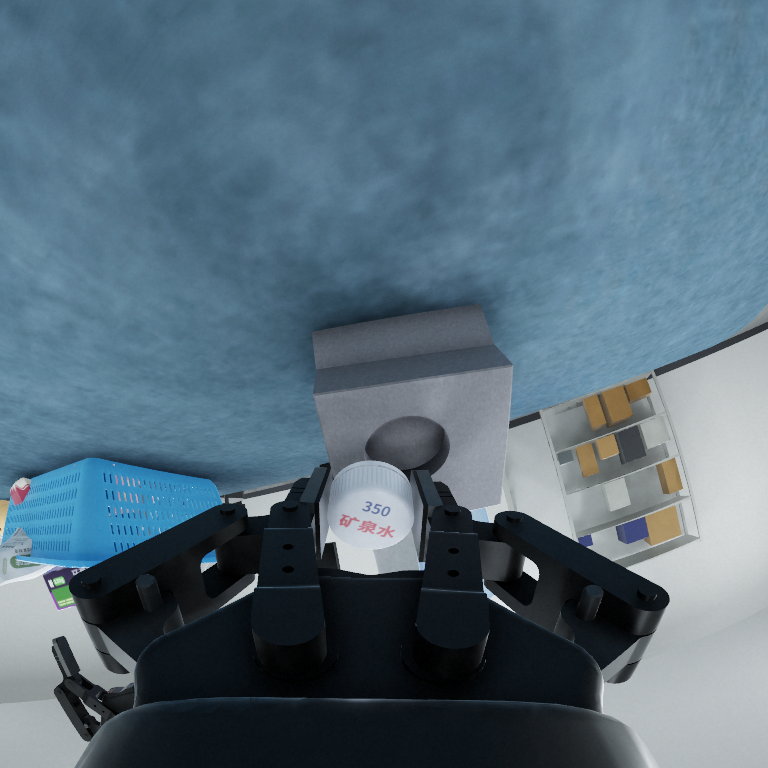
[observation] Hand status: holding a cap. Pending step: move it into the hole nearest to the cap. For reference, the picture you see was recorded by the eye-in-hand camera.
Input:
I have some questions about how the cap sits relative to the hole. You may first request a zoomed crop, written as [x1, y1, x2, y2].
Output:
[220, 320, 490, 590]
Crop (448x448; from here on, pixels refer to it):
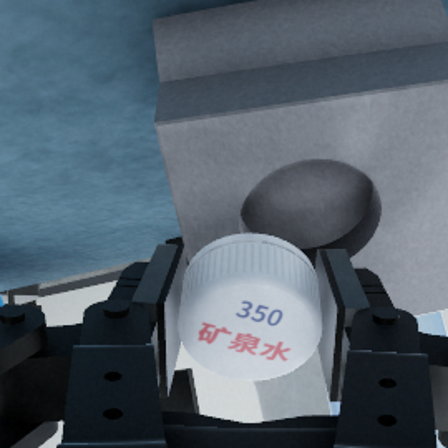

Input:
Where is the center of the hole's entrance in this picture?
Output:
(311, 219)

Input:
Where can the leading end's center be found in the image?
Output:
(250, 288)

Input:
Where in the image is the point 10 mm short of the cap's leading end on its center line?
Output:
(250, 314)

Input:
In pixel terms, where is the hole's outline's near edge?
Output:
(303, 160)

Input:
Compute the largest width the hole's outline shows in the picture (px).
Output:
143

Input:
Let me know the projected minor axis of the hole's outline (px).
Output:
110

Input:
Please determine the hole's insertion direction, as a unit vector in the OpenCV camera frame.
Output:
[-0.10, -0.47, 0.88]

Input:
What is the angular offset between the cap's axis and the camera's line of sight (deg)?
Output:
38

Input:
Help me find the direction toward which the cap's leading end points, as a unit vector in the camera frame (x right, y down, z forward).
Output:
[-0.02, -0.36, 0.93]

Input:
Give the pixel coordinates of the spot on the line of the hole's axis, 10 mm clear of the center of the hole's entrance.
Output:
(317, 243)

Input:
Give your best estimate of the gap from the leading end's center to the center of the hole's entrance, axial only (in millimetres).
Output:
20.4

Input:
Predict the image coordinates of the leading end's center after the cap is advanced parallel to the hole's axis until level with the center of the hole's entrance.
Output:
(245, 236)

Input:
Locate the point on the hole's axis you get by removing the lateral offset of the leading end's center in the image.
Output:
(324, 270)

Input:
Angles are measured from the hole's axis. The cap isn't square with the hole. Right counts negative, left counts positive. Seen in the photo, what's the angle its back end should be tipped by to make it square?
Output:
-4°

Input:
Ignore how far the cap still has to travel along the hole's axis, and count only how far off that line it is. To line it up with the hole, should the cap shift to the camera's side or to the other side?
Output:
the camera's side

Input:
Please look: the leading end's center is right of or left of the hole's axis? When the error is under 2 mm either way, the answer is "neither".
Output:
Left

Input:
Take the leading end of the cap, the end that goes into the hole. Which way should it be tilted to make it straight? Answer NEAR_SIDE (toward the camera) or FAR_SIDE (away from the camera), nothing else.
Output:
NEAR_SIDE
